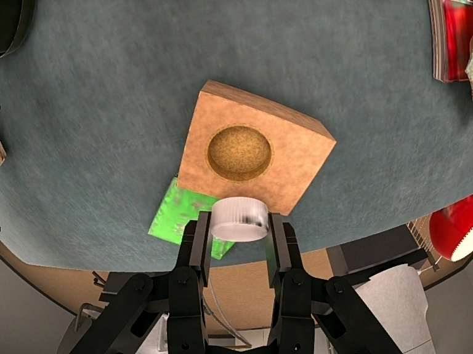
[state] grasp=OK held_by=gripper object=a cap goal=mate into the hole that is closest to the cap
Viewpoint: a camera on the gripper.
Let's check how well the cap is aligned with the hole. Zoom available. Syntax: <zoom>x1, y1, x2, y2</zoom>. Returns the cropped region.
<zoom>130, 100, 330, 300</zoom>
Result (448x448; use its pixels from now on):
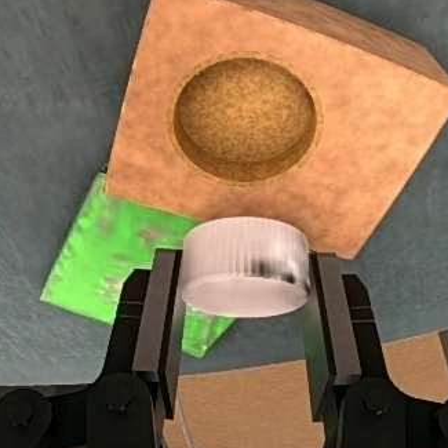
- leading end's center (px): (245,241)
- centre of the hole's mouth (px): (244,124)
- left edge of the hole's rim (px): (173,124)
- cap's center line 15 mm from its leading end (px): (245,297)
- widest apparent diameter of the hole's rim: 144 px
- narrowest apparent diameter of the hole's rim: 123 px
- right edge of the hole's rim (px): (316,124)
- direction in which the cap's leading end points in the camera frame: [0.02, -0.83, 0.55]
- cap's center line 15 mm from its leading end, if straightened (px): (245,286)
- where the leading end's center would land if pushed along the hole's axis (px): (245,194)
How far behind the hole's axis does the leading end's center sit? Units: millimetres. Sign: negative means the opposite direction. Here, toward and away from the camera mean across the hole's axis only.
+23.5
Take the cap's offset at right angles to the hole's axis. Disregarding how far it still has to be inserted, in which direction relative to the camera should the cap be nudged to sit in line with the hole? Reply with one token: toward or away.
toward
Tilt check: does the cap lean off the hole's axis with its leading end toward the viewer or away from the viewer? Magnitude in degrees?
toward, 20 degrees
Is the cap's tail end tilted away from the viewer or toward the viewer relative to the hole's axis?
away
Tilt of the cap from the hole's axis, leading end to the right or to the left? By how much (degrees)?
right, 1 degree
